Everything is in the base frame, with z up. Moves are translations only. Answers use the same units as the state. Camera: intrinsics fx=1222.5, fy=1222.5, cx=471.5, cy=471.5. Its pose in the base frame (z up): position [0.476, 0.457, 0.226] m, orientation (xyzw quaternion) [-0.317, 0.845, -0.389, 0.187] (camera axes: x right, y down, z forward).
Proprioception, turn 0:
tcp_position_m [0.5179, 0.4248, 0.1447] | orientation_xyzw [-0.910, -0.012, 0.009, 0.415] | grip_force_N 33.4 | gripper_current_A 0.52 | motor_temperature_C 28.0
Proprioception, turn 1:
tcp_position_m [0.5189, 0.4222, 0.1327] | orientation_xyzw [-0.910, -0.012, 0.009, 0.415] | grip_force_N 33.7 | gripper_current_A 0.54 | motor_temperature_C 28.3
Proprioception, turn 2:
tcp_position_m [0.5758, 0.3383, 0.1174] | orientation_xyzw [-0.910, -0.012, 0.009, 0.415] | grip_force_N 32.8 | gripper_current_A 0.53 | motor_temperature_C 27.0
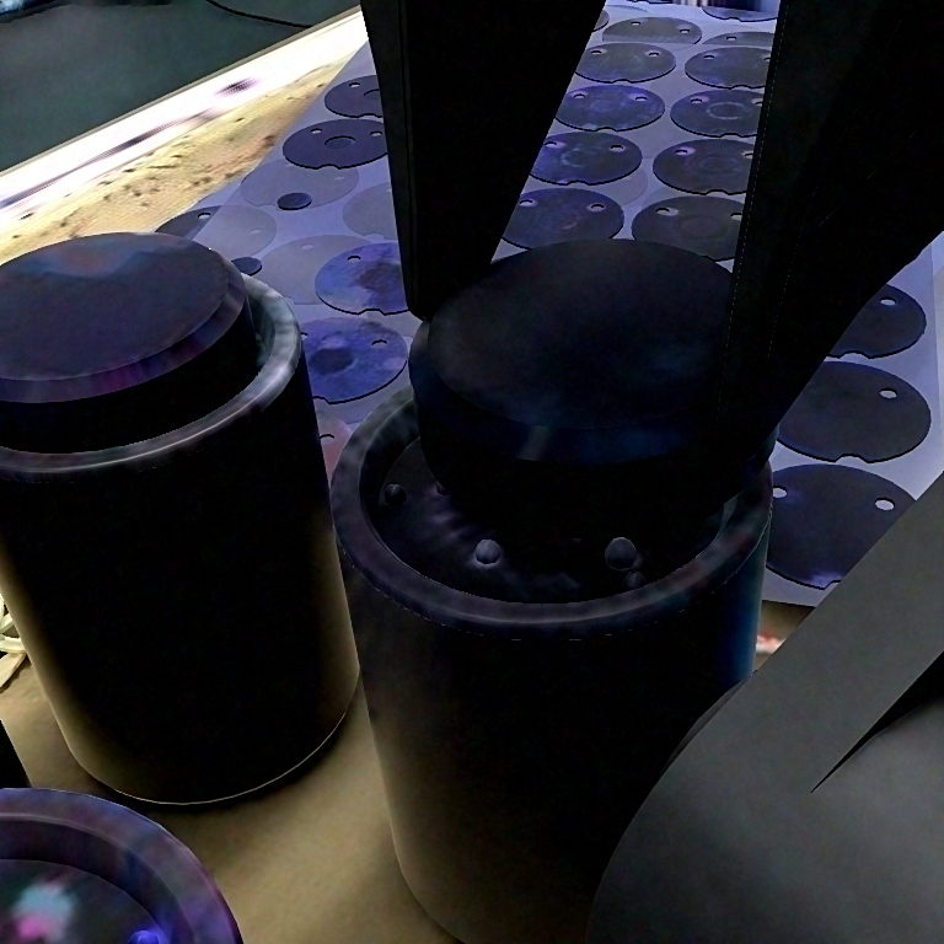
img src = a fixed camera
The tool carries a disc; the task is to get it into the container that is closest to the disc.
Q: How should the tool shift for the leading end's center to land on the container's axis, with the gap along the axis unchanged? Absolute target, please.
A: [0.5781, 0.3483, 0.1174]
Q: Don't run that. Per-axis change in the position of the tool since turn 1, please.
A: [0.0569, -0.0839, -0.0153]
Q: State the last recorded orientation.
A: [-0.910, -0.012, 0.009, 0.415]
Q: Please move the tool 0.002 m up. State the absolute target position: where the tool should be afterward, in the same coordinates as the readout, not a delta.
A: [0.5758, 0.3383, 0.1194]
